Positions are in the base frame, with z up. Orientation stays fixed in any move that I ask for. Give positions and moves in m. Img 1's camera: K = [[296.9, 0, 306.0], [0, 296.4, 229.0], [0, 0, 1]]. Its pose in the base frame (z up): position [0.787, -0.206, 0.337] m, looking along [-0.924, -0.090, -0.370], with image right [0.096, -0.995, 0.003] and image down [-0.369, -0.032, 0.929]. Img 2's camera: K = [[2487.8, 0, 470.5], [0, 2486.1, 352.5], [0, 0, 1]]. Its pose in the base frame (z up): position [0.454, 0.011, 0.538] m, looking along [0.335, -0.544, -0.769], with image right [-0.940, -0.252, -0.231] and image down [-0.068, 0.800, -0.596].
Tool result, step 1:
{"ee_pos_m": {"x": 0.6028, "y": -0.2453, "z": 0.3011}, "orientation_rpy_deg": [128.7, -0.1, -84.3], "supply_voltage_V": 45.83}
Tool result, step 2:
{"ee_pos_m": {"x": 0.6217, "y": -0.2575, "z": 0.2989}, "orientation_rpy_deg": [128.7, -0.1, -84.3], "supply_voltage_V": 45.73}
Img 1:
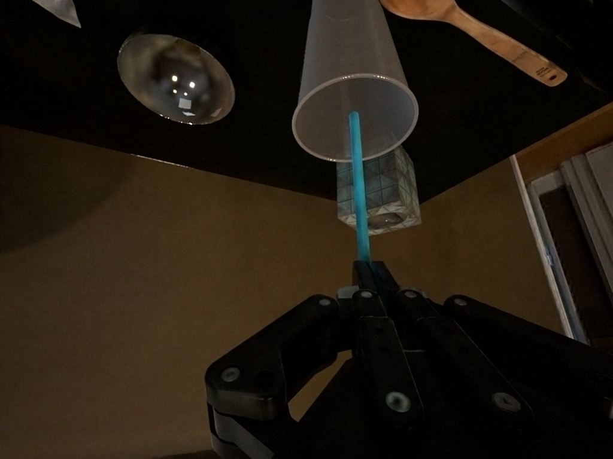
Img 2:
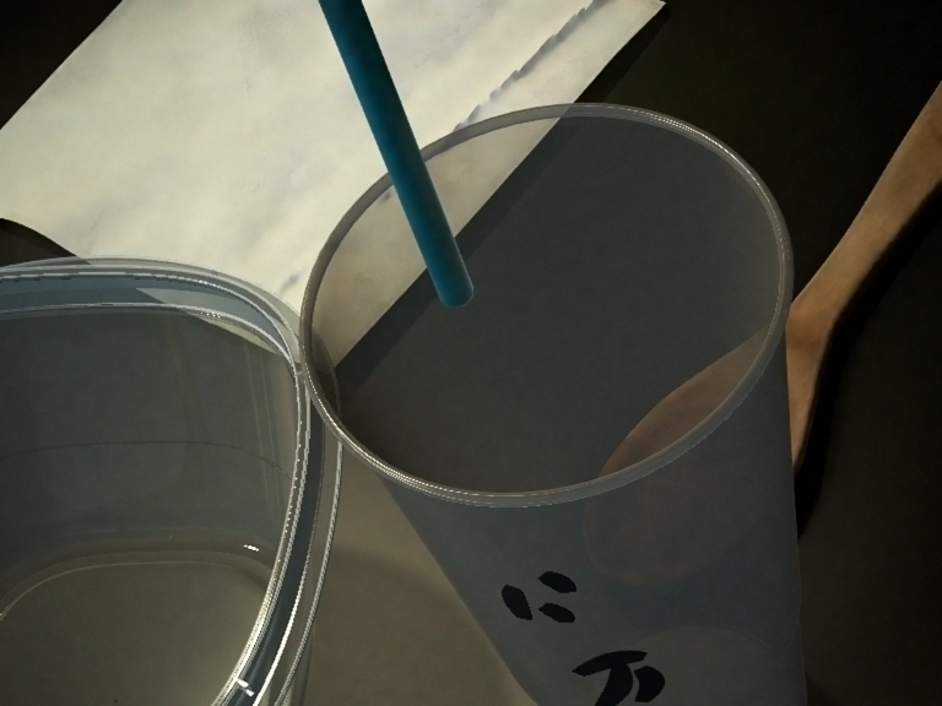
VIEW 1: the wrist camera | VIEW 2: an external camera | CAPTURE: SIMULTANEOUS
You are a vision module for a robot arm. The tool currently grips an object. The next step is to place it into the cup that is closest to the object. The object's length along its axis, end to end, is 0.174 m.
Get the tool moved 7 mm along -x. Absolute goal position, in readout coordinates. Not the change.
{"x": 0.6147, "y": -0.2575, "z": 0.2989}
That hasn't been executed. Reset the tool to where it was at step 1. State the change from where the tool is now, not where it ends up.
{"x": -0.0189, "y": 0.0122, "z": 0.0022}
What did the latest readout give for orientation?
[128.7, -0.1, -84.3]
